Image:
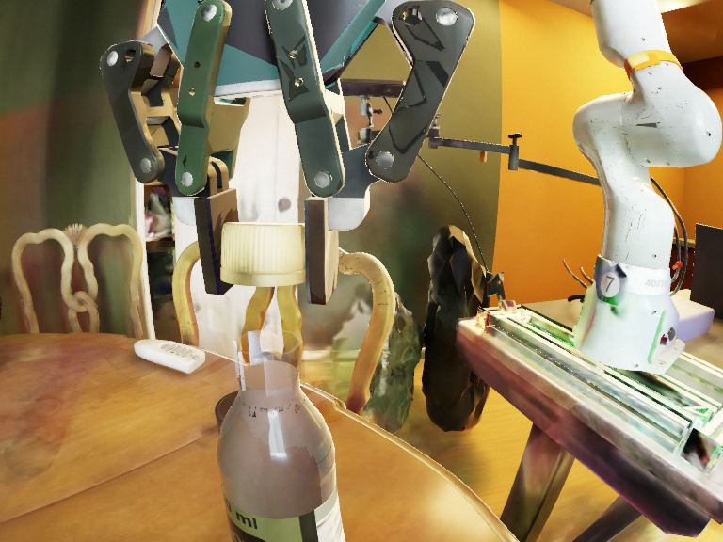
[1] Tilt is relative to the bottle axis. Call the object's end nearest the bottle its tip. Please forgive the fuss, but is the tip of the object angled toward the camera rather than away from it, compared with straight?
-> Yes
